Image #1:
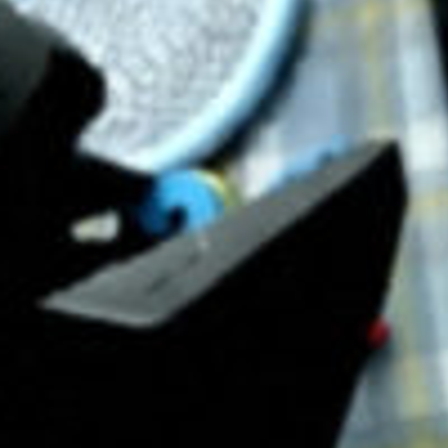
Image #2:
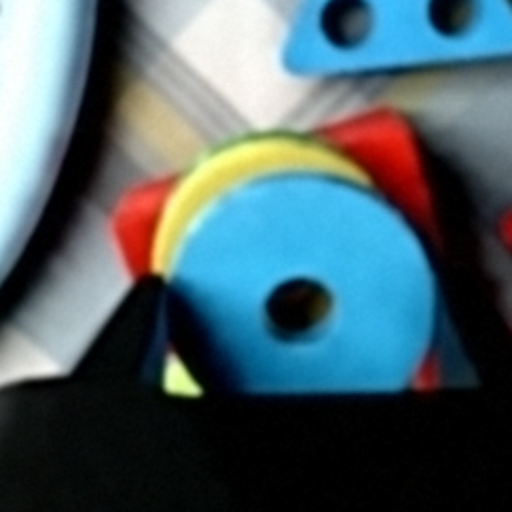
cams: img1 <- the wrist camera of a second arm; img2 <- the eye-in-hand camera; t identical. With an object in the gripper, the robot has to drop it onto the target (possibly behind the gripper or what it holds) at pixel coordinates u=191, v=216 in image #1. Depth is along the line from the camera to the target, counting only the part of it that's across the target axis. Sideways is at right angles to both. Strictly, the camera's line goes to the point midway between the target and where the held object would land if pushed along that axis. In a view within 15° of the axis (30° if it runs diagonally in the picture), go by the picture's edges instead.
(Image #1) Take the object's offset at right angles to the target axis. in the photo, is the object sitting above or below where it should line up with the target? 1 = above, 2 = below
2
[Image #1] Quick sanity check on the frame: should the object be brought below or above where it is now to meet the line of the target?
Above
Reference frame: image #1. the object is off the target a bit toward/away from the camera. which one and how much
toward, 2.4 mm
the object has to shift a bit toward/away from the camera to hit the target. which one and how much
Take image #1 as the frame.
away, 2.4 mm
